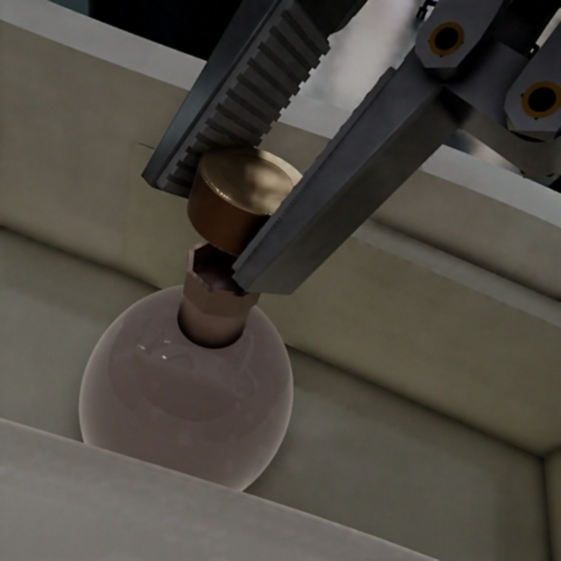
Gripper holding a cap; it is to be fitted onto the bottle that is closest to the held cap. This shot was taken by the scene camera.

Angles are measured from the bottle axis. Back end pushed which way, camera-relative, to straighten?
Toward the camera.

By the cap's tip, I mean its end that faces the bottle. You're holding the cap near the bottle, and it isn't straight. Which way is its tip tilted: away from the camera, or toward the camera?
toward

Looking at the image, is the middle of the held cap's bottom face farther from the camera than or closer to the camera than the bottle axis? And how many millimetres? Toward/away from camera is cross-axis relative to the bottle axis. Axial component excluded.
closer, 0.6 mm

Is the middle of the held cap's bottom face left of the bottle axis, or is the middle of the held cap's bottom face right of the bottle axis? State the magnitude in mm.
right, 0.3 mm

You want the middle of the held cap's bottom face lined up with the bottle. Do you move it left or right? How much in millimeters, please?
left, 0.3 mm

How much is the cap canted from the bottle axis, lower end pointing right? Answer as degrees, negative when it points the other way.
-4

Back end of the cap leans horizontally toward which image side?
Right

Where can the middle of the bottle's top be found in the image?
[227, 265]

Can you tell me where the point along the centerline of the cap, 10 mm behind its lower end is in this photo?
[252, 191]

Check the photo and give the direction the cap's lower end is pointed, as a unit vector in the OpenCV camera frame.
[-0.34, 0.69, 0.64]

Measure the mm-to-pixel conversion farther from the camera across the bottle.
2.5

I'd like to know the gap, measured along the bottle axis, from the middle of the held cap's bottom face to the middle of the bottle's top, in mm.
17.7 mm

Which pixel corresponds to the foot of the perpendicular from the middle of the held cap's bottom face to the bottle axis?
[240, 220]

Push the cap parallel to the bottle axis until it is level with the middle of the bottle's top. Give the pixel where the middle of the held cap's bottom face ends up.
[227, 267]
